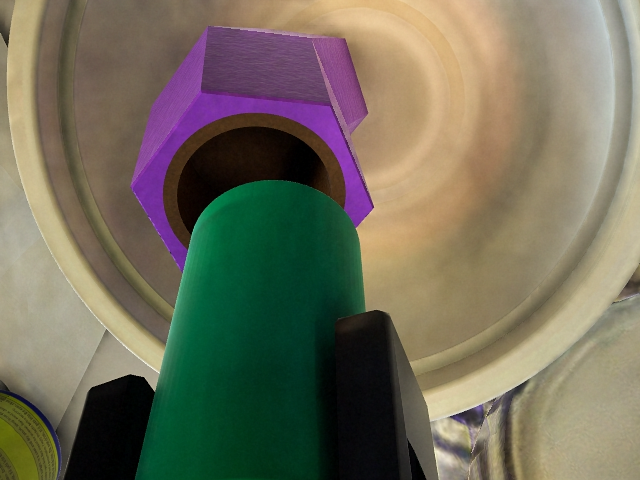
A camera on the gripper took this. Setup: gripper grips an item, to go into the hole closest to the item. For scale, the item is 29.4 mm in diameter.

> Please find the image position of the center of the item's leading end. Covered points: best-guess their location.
(275, 251)

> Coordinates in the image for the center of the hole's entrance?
(255, 198)

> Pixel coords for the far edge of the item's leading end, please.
(280, 315)

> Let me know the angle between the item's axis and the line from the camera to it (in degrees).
36°

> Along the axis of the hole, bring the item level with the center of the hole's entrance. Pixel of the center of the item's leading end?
(271, 199)

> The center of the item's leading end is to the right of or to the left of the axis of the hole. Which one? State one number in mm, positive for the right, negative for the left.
3.1

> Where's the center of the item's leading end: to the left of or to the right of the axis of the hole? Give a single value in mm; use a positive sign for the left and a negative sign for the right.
-3.1

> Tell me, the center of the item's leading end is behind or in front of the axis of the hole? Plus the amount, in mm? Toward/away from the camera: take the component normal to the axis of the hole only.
behind, 0.3 mm

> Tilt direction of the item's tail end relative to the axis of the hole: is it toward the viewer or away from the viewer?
away

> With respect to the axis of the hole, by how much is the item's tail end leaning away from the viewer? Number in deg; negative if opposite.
5

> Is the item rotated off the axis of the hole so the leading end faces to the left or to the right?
right

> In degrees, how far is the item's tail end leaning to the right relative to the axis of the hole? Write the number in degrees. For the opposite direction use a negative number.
-5
